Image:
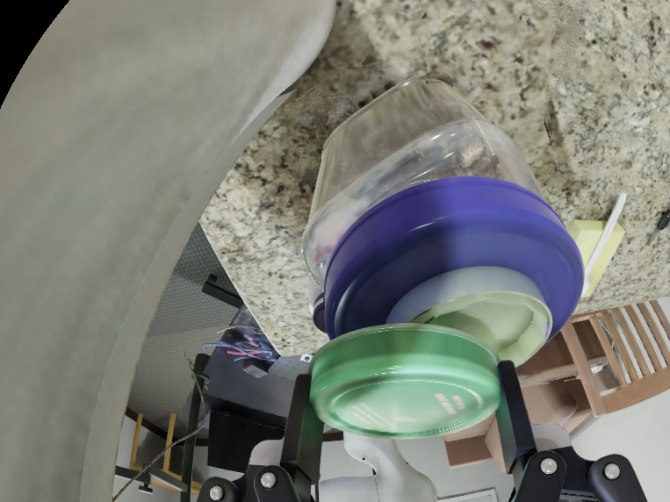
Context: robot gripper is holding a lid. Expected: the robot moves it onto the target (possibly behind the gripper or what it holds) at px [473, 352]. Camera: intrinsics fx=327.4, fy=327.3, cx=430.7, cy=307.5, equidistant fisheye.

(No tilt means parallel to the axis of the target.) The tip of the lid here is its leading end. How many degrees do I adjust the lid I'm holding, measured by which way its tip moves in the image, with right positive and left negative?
-6°

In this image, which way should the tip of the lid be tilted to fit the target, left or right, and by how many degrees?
Left, 6 degrees

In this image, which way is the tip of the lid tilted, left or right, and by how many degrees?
Right, 6 degrees

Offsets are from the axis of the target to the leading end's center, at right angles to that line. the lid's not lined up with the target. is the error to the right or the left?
to the left

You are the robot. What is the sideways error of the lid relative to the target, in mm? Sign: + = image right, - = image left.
-28.1 mm
